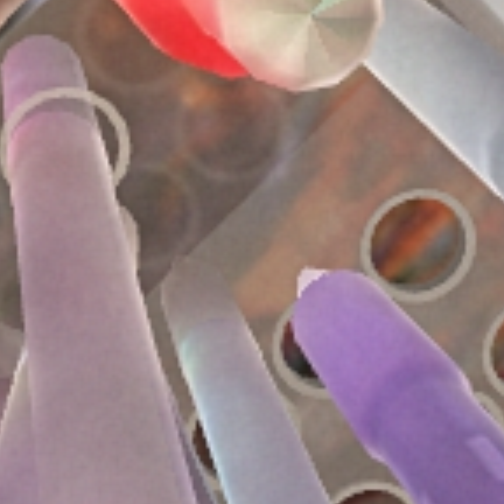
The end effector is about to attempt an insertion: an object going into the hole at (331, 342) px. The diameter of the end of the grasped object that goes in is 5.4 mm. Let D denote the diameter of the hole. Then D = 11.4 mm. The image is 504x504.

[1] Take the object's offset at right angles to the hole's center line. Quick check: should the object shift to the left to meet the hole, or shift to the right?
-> It should shift to the right.

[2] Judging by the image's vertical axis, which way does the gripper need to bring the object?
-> Down

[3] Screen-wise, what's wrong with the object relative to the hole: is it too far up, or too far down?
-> It's too far up on the screen.

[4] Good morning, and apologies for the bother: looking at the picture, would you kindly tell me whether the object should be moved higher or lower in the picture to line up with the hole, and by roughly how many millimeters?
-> Lower, by 9 mm

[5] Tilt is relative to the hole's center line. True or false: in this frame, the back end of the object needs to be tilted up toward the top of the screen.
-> False

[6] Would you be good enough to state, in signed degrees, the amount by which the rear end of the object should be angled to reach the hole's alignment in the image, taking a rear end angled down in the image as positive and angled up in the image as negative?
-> +2°

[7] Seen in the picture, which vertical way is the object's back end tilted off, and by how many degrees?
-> Up, 2°
